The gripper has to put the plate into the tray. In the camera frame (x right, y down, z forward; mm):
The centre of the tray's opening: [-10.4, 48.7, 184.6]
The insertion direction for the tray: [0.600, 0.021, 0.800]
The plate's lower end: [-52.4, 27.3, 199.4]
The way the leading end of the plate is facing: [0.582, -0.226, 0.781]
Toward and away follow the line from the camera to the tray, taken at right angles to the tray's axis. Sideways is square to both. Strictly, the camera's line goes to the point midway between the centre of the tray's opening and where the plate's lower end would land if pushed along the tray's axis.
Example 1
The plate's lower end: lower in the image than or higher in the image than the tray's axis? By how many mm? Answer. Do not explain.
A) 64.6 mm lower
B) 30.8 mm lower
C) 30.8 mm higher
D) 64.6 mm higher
C
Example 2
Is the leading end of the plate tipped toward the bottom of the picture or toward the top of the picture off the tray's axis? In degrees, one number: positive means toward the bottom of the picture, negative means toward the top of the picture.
-14
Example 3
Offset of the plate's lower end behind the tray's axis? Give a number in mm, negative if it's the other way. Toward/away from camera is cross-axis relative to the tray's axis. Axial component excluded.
36.0
